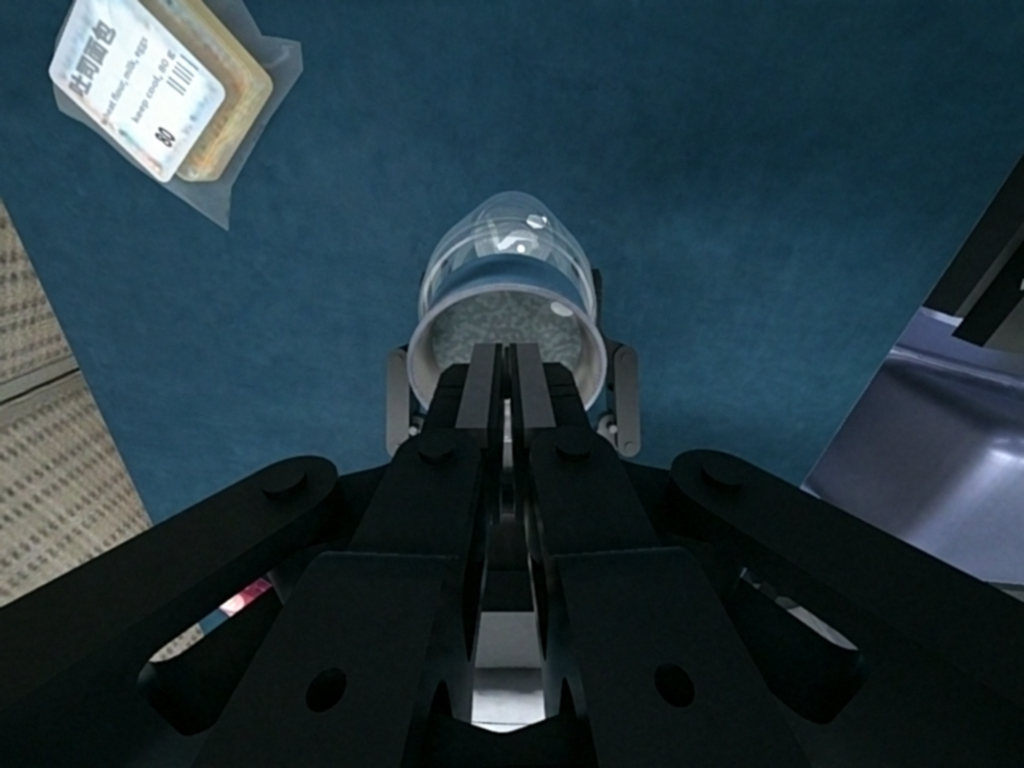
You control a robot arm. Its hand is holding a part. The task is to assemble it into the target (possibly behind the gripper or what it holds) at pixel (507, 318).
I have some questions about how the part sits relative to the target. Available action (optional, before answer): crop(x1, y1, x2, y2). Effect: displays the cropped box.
crop(390, 150, 670, 430)
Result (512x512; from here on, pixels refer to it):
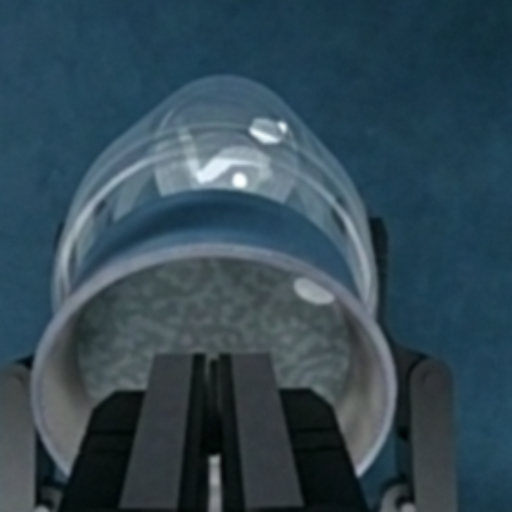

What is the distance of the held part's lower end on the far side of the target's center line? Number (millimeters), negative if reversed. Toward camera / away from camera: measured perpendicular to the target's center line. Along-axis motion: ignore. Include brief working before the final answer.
Leading end at [214, 330], target at [214, 308]
Gap along the axis ≈ 18.3 mm
Pushed straight in, it lands at [216, 294]
Its miss has a component of 14.6 px to the near side
Scale that way ≈ 5.12 px/mm
Offset = 14.6 / 5.12 = 2.9 mm
Answer: -2.9

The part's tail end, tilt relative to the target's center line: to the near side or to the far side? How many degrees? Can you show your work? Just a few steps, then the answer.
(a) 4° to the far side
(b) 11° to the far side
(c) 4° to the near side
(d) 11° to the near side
Leading end at [214, 330]
30 mm back along its center line: [213, 453]
If it were straight, that would be at [209, 416]
The difference has a component of 38.7 px to the far side
At about 6.73 px/mm, that's 38.7 / 6.73 = 5.8 mm
Its tail end leans asin(5.8 / 30) = 11° that way, so its leading end points to the near side
Answer: b

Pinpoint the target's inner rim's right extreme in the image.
[357, 318]

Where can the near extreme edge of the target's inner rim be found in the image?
[224, 156]

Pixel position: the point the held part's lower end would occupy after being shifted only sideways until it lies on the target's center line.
[212, 346]
